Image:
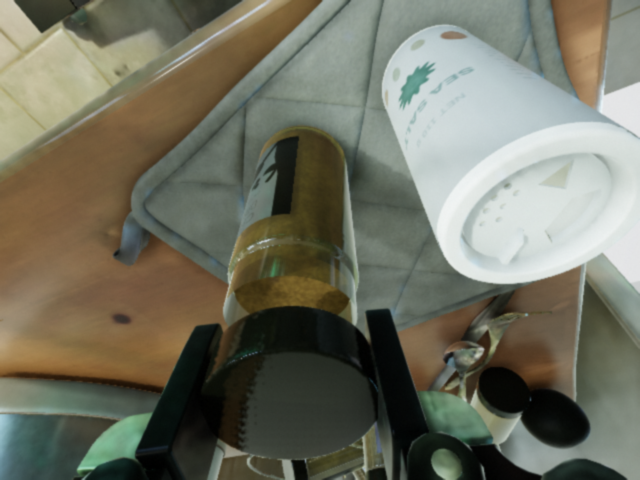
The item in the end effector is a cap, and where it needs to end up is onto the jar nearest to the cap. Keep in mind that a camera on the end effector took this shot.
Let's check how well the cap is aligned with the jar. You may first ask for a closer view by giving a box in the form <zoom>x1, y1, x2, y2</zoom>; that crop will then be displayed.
<zoom>150, 220, 400, 470</zoom>
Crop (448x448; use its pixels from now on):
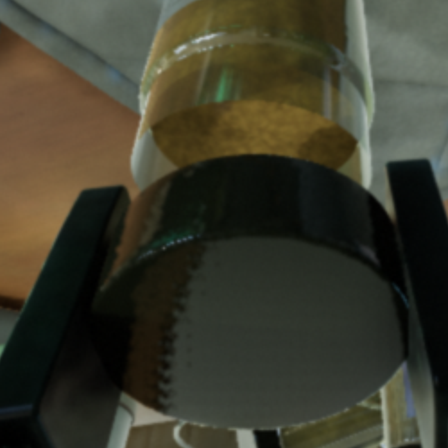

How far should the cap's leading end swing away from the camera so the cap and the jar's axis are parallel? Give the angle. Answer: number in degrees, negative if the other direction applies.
-14

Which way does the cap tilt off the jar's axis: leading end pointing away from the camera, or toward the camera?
Away

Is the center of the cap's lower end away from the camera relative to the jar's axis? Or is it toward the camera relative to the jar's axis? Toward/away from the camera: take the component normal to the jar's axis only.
Away

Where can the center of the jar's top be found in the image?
[255, 134]

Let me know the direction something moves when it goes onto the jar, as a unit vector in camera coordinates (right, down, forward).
[0.00, -0.68, 0.73]

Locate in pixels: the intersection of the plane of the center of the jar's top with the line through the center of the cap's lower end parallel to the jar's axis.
[264, 145]

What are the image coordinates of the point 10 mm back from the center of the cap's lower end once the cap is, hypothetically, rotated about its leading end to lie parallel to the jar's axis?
[252, 329]

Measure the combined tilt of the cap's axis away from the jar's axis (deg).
14
